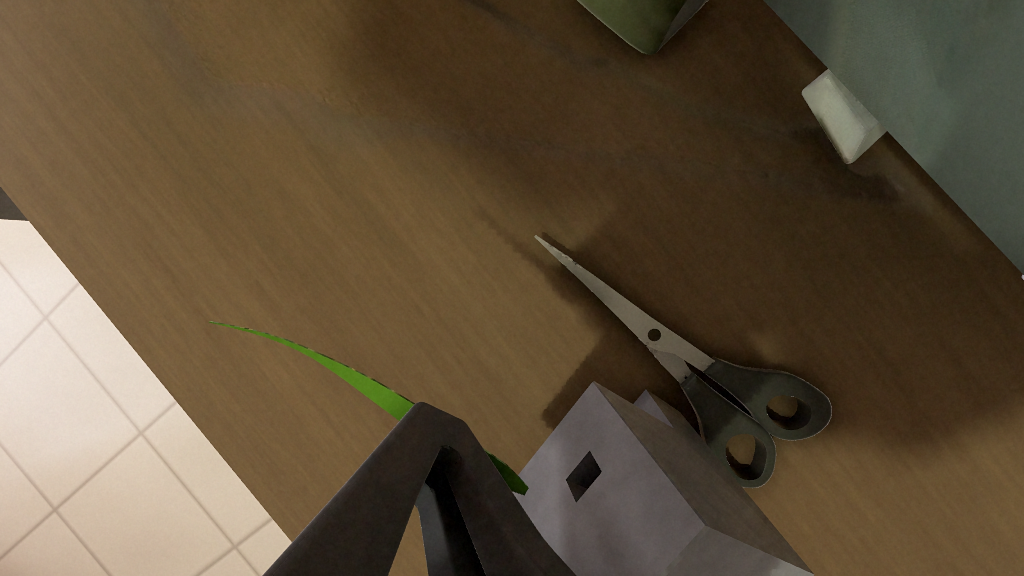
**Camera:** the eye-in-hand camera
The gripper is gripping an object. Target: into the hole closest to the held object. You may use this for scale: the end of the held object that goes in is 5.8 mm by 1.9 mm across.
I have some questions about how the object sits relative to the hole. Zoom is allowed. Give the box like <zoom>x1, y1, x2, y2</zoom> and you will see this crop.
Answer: <zoom>440, 366, 650, 576</zoom>
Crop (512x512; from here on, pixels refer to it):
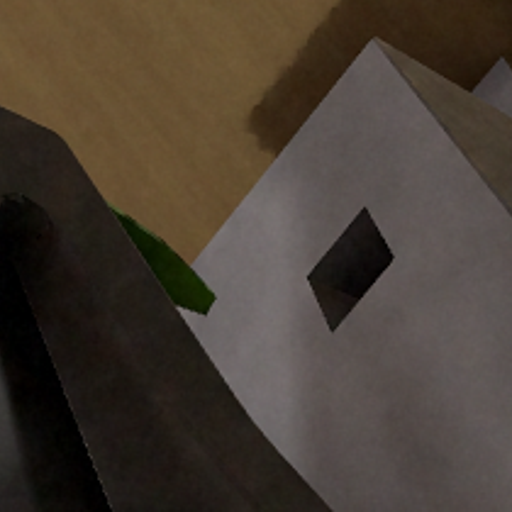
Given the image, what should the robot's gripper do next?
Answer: Swing the object's rear end 9° down in the image and 14° toward the camera, pivoting on its leading end. Twist it 21° clockwise, as seen from its rear end. Move the object 8.5 mm up in the image. Then push it straight in.
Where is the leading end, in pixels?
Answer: (209, 302)
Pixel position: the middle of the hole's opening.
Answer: (348, 267)
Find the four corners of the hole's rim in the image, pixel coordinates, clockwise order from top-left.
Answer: (365, 205), (395, 258), (331, 333), (306, 276)
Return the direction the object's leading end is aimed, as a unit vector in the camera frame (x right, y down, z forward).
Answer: [0.82, 0.57, 0.09]
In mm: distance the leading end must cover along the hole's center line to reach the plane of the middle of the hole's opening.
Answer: 17.2 mm
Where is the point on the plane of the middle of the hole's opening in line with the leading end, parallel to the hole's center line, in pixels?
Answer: (326, 348)
